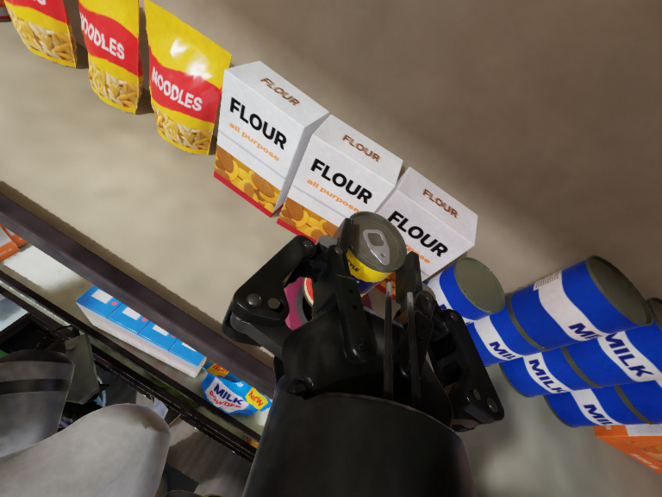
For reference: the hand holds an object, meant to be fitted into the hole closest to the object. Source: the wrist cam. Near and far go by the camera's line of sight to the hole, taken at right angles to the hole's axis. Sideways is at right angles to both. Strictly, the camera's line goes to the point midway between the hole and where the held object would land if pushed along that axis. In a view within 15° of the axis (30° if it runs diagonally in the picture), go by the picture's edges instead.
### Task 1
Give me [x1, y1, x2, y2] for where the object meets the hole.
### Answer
[260, 220, 400, 360]
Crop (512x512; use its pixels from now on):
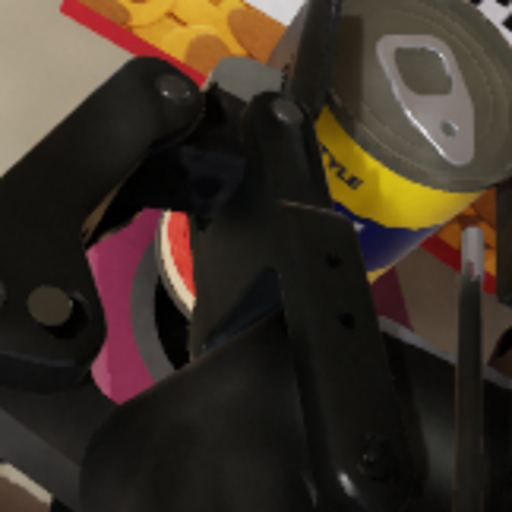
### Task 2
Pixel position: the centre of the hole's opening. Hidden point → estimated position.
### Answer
[248, 316]
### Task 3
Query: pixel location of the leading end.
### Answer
[247, 257]
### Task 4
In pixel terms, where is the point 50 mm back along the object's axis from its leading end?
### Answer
[333, 169]
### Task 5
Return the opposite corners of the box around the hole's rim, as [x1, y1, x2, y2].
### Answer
[153, 226, 338, 416]
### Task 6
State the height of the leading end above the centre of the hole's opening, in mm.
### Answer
7 mm
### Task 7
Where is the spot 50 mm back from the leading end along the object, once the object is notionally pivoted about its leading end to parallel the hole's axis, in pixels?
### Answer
[330, 167]
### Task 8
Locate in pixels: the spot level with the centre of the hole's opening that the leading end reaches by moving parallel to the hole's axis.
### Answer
[237, 267]
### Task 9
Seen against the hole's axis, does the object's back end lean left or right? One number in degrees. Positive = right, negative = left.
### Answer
1
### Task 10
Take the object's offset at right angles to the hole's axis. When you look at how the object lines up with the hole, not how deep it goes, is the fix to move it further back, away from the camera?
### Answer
No
